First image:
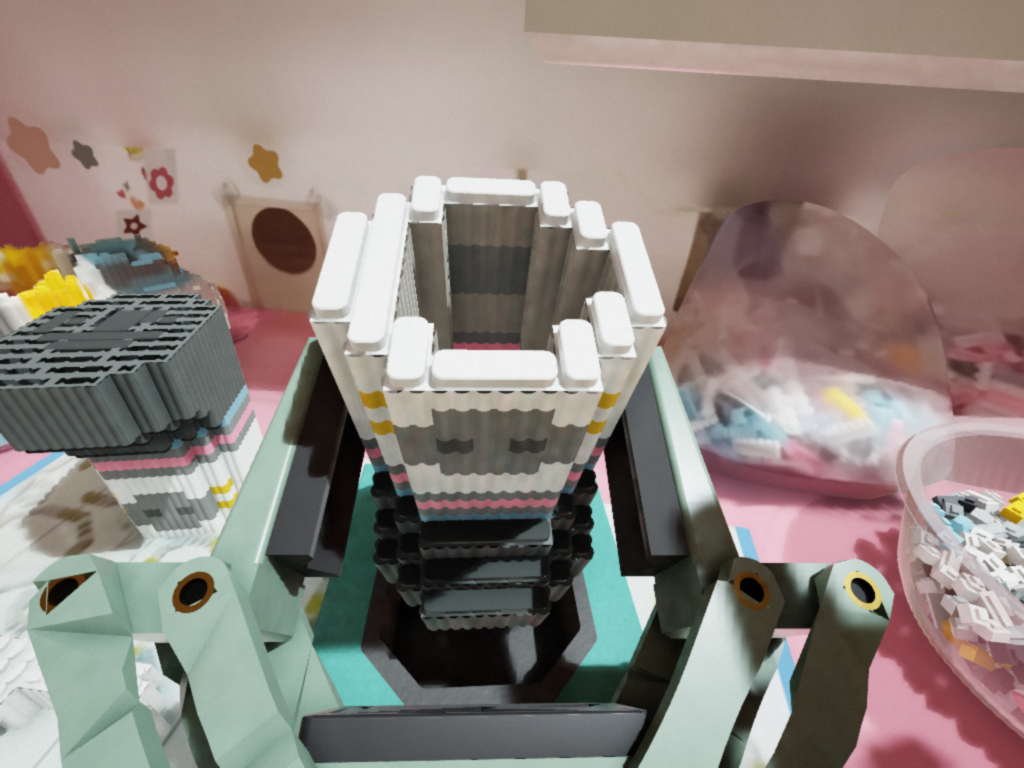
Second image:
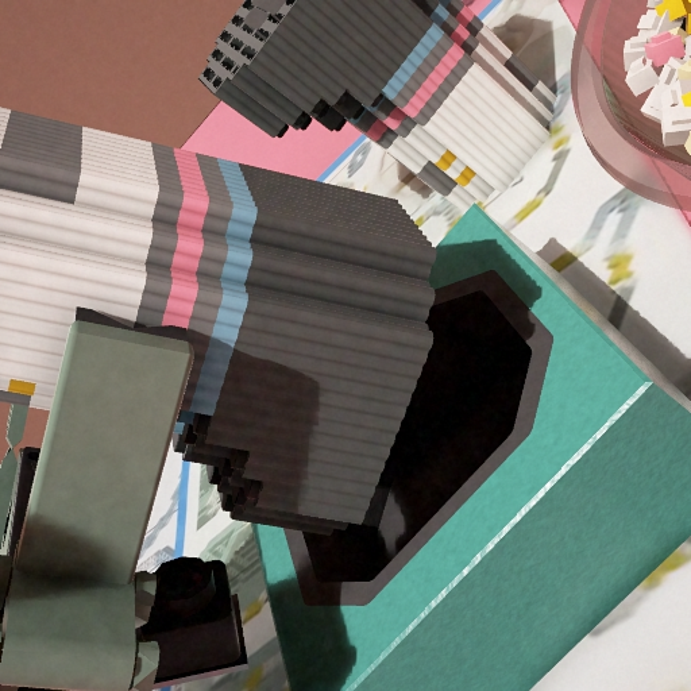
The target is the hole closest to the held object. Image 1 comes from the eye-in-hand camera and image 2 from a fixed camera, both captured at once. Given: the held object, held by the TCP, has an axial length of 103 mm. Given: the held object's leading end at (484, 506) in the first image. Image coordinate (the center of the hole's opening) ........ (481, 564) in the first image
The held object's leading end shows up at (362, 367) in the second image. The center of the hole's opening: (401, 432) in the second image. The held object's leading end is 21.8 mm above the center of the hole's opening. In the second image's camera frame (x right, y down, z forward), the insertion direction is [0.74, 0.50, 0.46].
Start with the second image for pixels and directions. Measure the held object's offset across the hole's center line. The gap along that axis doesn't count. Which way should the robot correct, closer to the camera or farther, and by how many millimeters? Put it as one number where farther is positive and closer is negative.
+3.2 mm
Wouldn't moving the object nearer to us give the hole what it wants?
No
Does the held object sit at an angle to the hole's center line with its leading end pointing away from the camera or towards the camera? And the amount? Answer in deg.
Towards, 7 degrees
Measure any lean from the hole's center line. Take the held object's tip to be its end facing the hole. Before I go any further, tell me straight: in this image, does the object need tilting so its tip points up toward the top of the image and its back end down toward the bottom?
No
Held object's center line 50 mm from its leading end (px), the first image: (487, 445)
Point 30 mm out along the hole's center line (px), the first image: (482, 510)
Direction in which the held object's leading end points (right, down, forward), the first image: [-0.07, 0.56, 0.83]
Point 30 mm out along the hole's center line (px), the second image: (314, 376)
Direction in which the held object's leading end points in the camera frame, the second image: [0.93, 0.18, 0.33]
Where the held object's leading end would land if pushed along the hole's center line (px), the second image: (425, 409)
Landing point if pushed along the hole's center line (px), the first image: (482, 544)
